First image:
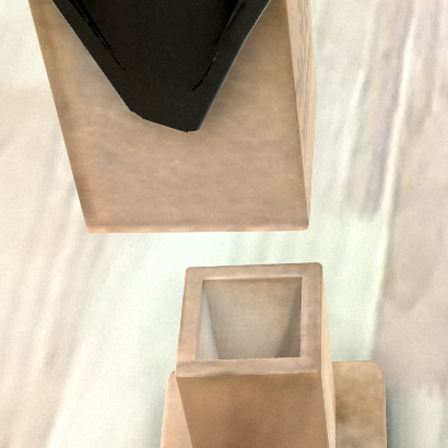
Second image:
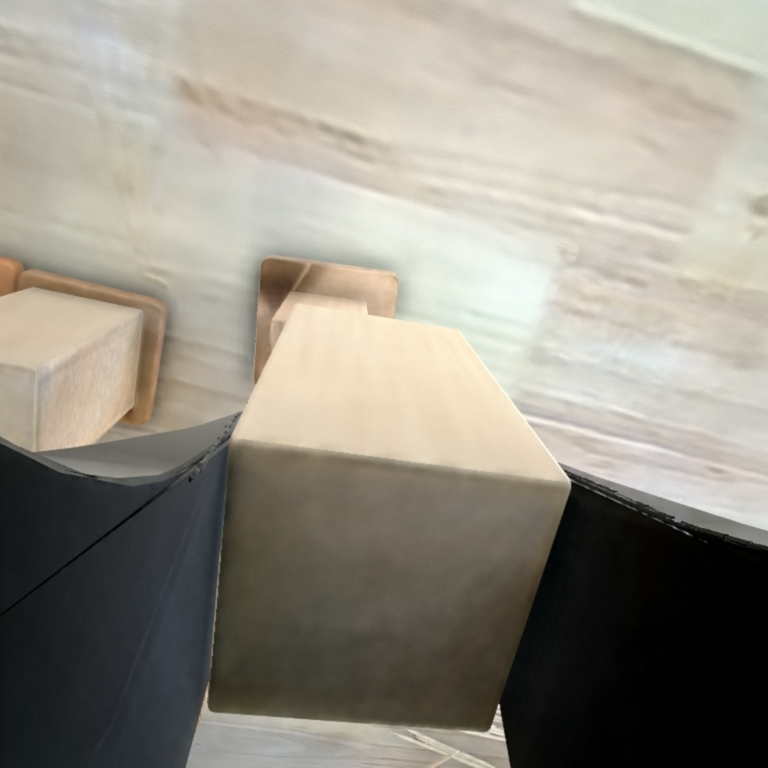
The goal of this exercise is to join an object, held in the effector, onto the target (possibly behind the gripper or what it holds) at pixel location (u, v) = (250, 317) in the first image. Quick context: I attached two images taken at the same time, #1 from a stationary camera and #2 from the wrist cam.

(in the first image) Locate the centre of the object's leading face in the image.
(207, 158)
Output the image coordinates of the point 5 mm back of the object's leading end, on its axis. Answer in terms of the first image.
(204, 140)
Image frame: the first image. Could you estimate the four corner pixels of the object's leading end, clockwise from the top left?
(116, 92), (318, 89), (309, 232), (86, 235)
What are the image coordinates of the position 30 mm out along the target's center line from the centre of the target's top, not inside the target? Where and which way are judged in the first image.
(235, 221)
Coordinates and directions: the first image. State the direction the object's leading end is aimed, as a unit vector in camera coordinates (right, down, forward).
[0.03, 0.69, 0.73]
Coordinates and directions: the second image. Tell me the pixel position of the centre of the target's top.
(315, 371)
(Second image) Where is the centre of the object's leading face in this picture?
(365, 395)
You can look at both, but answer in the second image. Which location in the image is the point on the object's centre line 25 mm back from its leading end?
(367, 436)
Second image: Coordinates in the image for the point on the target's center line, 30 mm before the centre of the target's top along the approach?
(308, 406)
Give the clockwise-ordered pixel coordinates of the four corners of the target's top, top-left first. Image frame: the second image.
(269, 318), (371, 331), (358, 421), (262, 410)
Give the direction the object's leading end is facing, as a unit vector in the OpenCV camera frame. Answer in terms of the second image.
[-0.05, -0.34, 0.94]
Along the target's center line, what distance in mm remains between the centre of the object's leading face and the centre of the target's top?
34 mm
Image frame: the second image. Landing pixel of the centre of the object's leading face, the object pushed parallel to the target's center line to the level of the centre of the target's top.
(363, 359)
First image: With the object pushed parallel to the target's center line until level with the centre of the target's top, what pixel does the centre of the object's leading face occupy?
(226, 267)
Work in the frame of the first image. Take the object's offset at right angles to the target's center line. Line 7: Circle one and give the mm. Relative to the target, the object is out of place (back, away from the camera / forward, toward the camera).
Back, away from the camera, 16 mm
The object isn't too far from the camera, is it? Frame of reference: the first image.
Yes, it is.
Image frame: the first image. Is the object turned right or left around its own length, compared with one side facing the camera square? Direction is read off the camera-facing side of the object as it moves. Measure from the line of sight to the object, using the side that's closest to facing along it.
left
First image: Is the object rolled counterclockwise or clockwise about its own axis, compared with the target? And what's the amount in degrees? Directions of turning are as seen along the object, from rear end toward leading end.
1 degree clockwise
